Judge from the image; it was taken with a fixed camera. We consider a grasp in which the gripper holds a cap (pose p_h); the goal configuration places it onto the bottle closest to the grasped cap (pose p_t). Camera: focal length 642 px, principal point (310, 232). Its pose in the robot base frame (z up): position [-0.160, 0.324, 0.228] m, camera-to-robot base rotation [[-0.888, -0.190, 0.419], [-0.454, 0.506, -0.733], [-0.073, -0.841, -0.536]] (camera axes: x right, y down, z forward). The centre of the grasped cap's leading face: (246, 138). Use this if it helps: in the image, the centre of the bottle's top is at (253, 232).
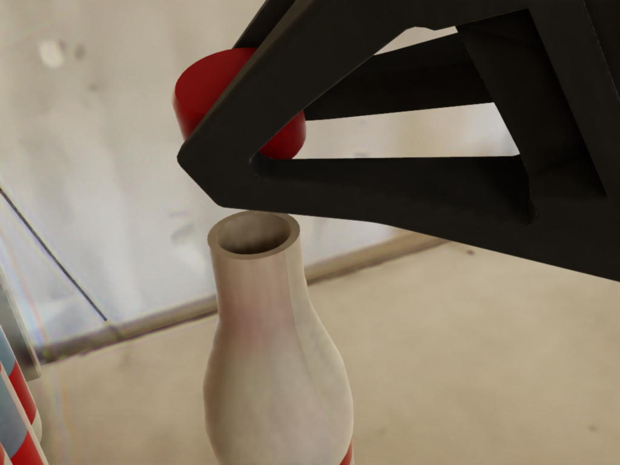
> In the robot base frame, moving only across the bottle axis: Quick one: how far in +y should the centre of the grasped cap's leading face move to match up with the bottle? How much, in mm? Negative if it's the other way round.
0.3

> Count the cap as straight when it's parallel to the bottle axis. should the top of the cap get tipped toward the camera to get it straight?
no

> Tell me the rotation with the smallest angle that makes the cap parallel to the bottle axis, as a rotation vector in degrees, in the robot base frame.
[14, 3, 0]

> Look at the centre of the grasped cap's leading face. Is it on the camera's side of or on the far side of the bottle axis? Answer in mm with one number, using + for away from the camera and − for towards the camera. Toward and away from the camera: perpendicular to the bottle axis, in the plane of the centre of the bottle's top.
-0.6

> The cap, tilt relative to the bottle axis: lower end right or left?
Right
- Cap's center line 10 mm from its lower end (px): (236, 98)
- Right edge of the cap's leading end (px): (306, 126)
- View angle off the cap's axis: 53.0°
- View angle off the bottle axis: 58.1°
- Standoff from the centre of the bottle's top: 23.5 mm
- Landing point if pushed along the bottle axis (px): (259, 233)
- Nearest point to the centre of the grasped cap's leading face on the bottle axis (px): (240, 137)
